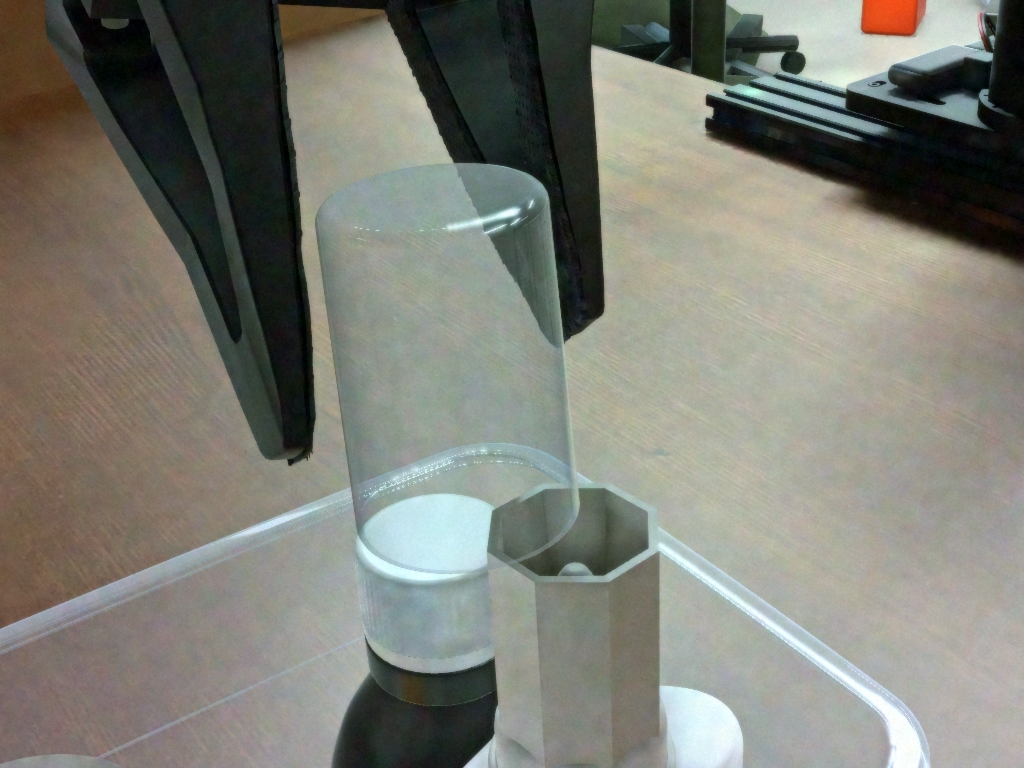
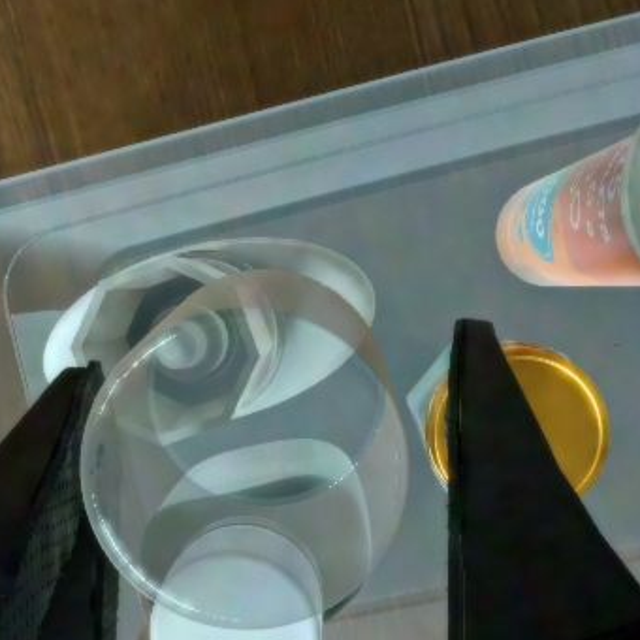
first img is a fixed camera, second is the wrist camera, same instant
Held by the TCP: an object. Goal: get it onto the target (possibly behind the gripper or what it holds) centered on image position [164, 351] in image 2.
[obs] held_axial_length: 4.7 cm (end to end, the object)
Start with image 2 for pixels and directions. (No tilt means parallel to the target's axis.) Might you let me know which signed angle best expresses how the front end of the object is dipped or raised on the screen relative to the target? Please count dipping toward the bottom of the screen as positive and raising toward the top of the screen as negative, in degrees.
-4°
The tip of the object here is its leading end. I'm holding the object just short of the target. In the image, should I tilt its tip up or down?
Down
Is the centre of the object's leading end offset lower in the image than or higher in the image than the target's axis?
lower
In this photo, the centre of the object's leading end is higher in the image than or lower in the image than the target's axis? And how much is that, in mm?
lower, 4.6 mm
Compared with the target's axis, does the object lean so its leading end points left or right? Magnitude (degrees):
left, 1 degree
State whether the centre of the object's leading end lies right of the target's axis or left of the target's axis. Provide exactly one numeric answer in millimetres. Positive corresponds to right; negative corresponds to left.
14.1
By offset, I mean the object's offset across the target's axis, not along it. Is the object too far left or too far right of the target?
right
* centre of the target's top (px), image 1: x=573, y=530
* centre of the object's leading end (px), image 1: x=468, y=511
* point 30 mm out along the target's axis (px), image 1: x=566, y=344
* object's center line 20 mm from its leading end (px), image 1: x=453, y=384
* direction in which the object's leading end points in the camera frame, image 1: [0.09, 0.90, 0.44]
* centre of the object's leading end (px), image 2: x=265, y=389
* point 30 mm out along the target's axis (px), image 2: x=123, y=369
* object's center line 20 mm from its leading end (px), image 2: x=257, y=418
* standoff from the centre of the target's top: 4.6 mm
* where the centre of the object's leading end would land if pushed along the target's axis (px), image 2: x=267, y=386
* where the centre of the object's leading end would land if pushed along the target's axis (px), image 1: x=470, y=538
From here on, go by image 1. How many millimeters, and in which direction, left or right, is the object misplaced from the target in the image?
14.8 mm, left
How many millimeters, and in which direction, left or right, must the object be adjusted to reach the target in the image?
14.8 mm, right
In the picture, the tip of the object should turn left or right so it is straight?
left
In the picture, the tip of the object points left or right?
right
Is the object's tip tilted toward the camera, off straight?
Yes.
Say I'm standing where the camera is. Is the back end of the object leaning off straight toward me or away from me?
Away
